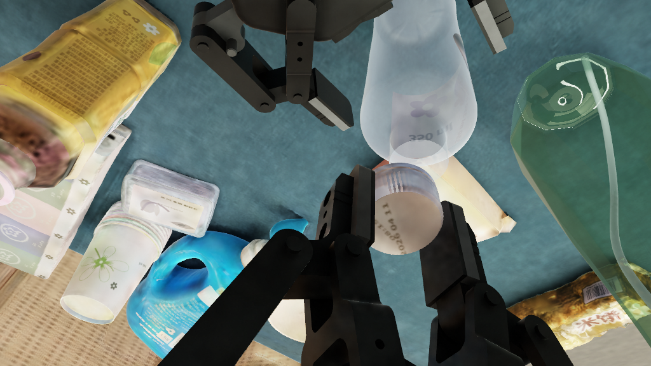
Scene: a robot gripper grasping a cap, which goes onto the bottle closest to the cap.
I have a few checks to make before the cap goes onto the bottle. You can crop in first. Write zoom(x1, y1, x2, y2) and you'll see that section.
zoom(300, 90, 470, 260)
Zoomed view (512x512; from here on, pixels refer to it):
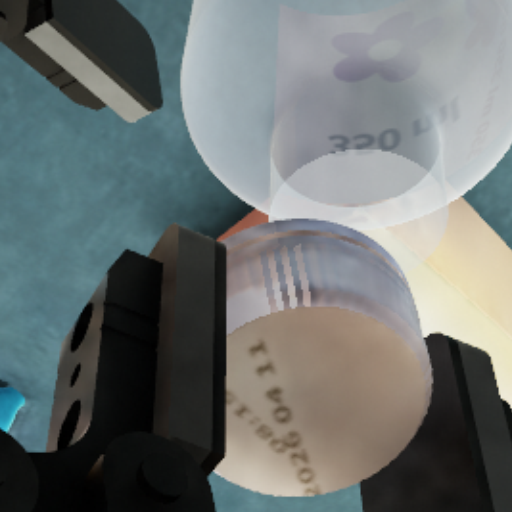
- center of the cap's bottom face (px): (289, 324)
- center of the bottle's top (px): (357, 220)
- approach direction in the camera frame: [0.11, -0.66, 0.74]
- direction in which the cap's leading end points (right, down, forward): [0.00, -0.53, 0.85]
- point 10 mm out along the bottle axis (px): (361, 266)
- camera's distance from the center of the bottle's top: 18.5 cm
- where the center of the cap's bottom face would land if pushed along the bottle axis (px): (287, 235)
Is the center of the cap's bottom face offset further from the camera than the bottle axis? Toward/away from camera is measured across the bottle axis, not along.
yes
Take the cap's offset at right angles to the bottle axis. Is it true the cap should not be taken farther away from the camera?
Yes
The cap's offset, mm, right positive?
-10 mm
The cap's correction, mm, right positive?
10 mm
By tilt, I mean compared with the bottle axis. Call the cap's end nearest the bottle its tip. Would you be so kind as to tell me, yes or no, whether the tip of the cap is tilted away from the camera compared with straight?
Yes
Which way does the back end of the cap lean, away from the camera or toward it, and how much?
Toward the camera, 8.7 degrees.
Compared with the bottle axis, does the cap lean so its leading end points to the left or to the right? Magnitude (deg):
7.8 degrees left
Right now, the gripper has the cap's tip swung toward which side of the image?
Left
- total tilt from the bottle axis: 11.6 degrees
